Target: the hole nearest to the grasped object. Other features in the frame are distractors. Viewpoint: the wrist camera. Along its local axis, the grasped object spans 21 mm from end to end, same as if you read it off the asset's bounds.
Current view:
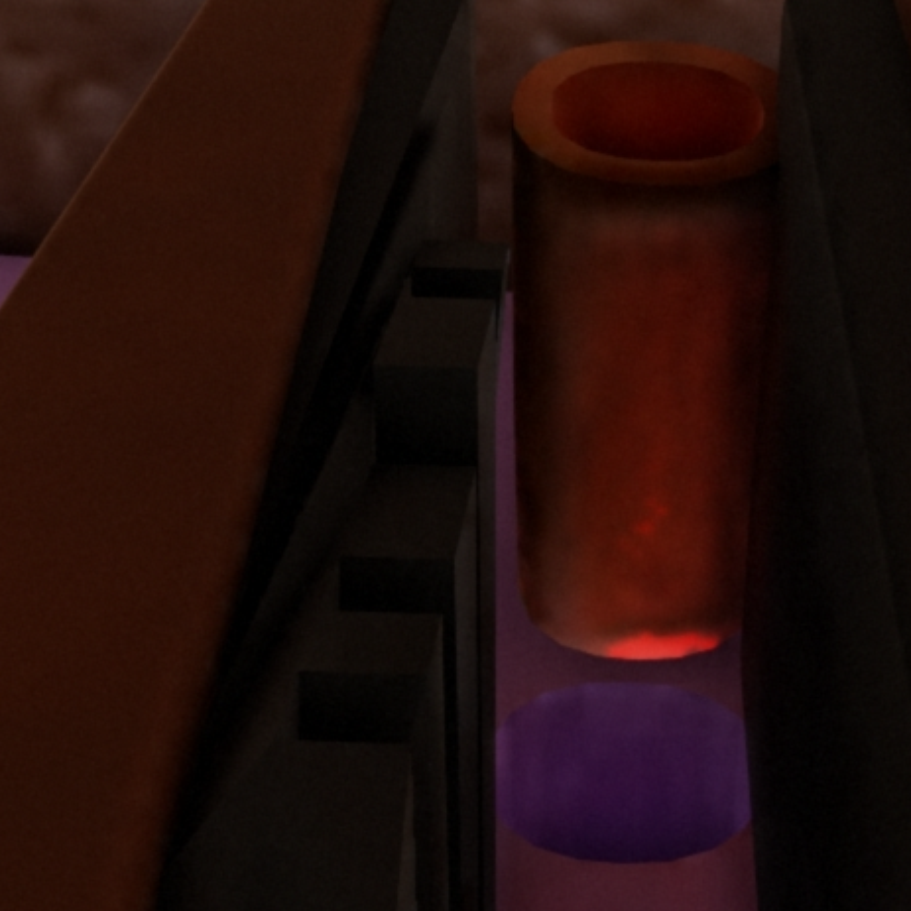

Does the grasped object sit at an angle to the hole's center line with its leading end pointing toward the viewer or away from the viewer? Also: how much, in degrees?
8° away
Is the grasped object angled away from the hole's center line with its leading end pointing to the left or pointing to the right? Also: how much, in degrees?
0°
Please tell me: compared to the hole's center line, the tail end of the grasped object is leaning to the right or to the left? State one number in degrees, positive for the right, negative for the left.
0
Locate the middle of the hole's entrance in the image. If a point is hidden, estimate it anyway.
[624, 768]
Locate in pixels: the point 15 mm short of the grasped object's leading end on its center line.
[650, 255]
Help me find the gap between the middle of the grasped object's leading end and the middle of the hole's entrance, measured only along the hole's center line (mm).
9.3
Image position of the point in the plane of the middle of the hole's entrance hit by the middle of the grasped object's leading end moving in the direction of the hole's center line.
[632, 769]
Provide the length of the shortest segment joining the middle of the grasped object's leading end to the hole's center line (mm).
0.3
